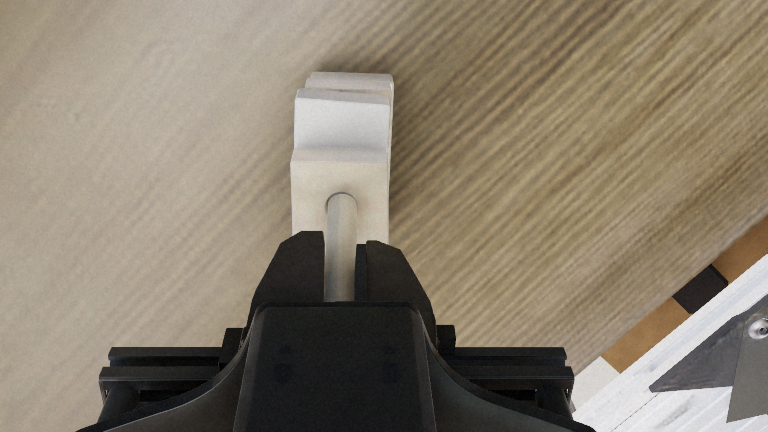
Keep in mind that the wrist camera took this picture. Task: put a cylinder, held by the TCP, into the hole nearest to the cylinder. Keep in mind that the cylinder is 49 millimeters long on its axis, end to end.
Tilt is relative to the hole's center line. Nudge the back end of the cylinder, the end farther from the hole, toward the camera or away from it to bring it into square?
Toward the camera
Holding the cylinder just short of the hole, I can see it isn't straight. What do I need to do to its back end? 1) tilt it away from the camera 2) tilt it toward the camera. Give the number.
2
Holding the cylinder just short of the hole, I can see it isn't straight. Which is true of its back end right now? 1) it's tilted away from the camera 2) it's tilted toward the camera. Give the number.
1
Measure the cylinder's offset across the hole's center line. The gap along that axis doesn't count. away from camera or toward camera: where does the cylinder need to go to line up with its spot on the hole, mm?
away from camera, 1.6 mm
